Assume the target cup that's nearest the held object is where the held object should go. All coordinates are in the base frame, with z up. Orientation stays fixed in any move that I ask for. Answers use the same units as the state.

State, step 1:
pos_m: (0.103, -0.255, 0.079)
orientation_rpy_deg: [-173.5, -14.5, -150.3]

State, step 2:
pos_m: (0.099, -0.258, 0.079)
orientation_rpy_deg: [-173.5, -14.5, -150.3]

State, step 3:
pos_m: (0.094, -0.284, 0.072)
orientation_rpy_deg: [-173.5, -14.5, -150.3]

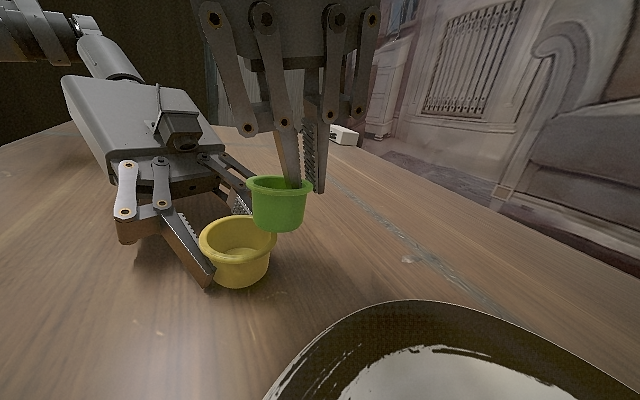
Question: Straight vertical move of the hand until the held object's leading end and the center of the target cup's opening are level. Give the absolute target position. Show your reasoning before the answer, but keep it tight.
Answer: Now at (0.094, -0.284, 0.072)
Move by (0.000, 0.000, -0.005)
x: 0.094 + 0.000 = 0.094
y: -0.284 + 0.000 = -0.284
z: 0.072 - 0.005 = 0.067
=> (0.094, -0.284, 0.067)
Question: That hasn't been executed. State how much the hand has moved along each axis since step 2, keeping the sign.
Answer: (-0.005, -0.026, -0.007)
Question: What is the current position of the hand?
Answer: (0.094, -0.284, 0.072)
